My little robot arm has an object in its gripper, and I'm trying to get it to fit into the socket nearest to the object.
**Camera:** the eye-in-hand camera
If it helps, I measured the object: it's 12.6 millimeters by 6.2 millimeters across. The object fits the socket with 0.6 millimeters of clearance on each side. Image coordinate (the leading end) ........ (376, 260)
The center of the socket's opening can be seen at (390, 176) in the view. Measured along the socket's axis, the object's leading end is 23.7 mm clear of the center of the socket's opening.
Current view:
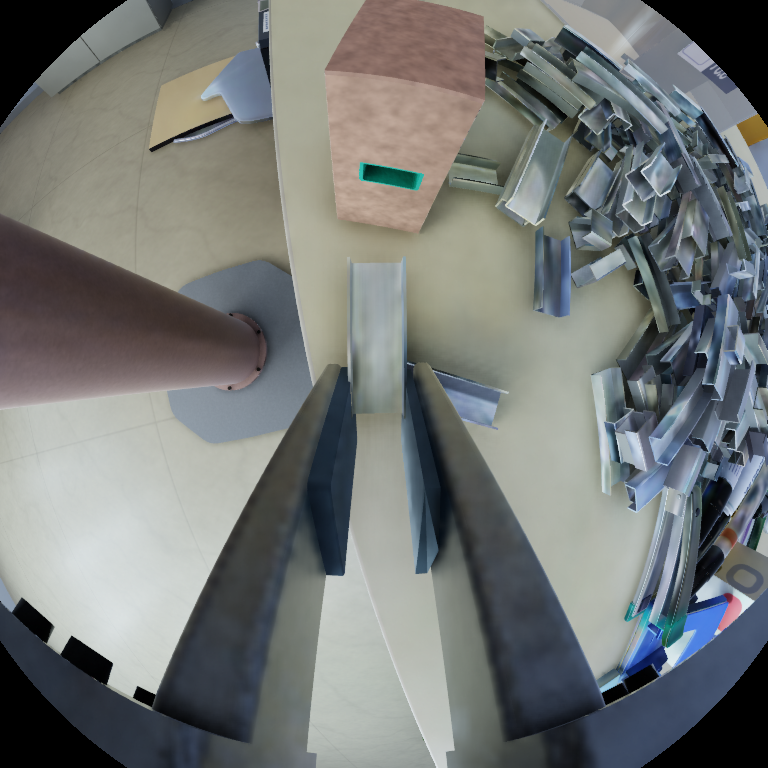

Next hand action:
Tilt the object's rear end 10.5° left and 4.8° towards the camera, pivoting on its leading end. Twist it 3.4° clockwise, as seen from its rear end. Shift the object 0.7 mm left. Then push it straight in.
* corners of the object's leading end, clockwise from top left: (347, 256), (405, 256), (403, 263), (349, 263)
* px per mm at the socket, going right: 4.0
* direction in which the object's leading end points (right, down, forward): [-0.01, -0.99, -0.12]
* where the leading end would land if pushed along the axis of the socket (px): (393, 176)
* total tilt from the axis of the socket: 11.5°
